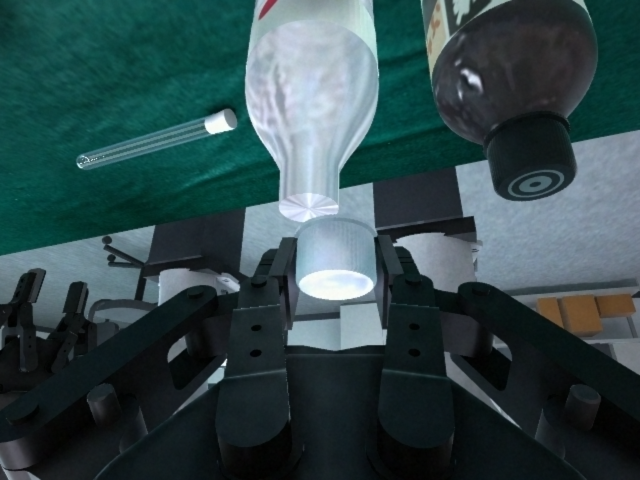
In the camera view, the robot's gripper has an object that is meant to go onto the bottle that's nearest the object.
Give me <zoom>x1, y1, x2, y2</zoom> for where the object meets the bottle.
<zoom>260, 190, 440, 370</zoom>
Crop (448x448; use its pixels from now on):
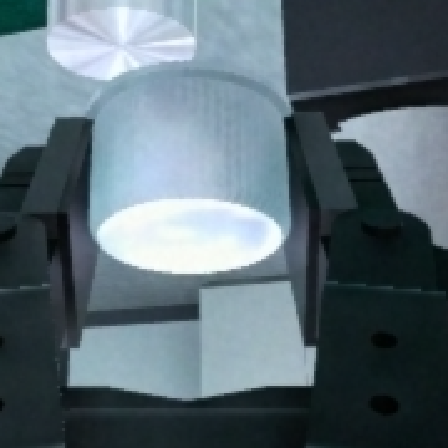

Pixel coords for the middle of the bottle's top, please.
[121, 48]

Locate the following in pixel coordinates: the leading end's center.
[188, 118]

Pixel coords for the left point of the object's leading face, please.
[85, 116]

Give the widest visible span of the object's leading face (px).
206 px

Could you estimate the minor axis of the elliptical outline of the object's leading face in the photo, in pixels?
106 px

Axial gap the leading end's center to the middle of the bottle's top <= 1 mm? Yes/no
no

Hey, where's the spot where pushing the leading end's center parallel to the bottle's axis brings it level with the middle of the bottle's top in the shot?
[188, 47]

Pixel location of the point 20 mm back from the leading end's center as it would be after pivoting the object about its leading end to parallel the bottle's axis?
[189, 232]

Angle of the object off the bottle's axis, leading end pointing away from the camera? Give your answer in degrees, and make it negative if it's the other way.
7

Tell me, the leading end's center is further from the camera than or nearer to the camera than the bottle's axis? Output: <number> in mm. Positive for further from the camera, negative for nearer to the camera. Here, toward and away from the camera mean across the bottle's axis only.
0

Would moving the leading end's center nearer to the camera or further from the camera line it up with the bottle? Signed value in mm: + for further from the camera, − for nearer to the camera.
0

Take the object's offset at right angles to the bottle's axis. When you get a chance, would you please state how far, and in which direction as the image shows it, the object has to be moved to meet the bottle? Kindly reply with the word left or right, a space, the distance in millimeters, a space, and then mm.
left 12 mm

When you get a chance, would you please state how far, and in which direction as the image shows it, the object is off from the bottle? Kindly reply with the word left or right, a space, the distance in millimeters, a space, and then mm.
right 12 mm
